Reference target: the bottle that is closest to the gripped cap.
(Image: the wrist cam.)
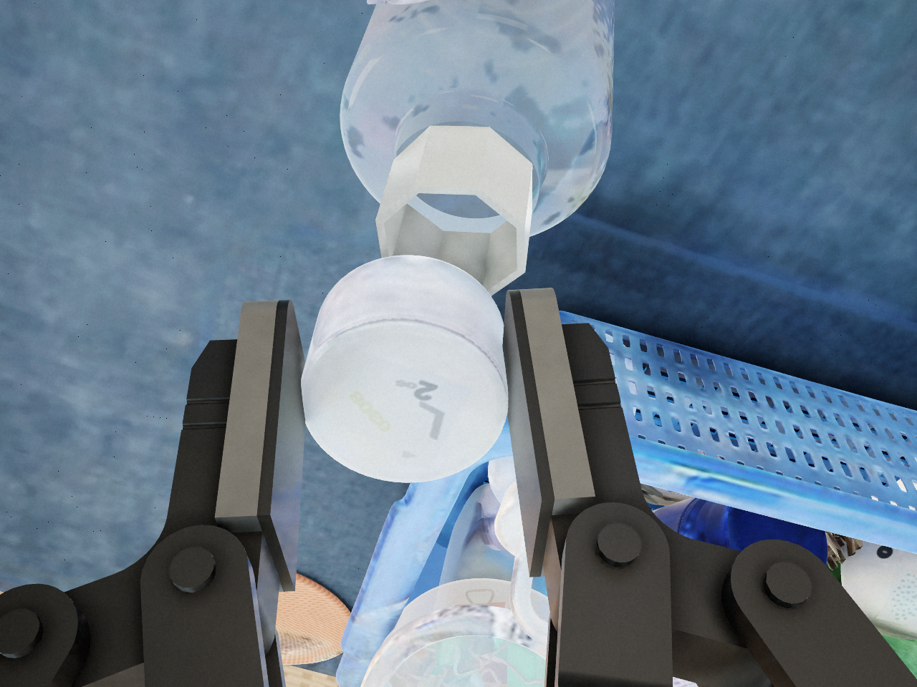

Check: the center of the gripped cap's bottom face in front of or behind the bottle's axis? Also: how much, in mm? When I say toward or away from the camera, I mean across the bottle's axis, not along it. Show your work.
Leading end at [411, 334], bottle at [450, 247]
Gap along the axis ≈ 10.1 mm
Pushed straight on, it lands at [419, 294]
Its miss has a component of 53.0 px away from the viewer
Scale that way ≈ 4.09 px/mm
Offset = 53.0 / 4.09 = 13.0 mm
=> behind, 13.0 mm
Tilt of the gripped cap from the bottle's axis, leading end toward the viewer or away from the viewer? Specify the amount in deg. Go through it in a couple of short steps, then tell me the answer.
If it were straight, the gripped cap would be seen about 47° from end-on
It's seen about 33° from end-on
Its back end leans 47 - 33 = 14° toward the viewer, so its leading end points away from the viewer
=> away, 14°
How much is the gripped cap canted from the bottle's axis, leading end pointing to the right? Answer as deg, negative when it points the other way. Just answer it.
-4
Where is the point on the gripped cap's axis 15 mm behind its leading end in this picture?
[405, 384]
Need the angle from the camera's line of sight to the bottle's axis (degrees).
41°
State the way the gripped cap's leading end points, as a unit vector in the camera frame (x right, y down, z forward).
[0.01, -0.56, 0.83]
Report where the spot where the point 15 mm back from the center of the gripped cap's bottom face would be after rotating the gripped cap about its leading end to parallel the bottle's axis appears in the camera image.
[396, 399]
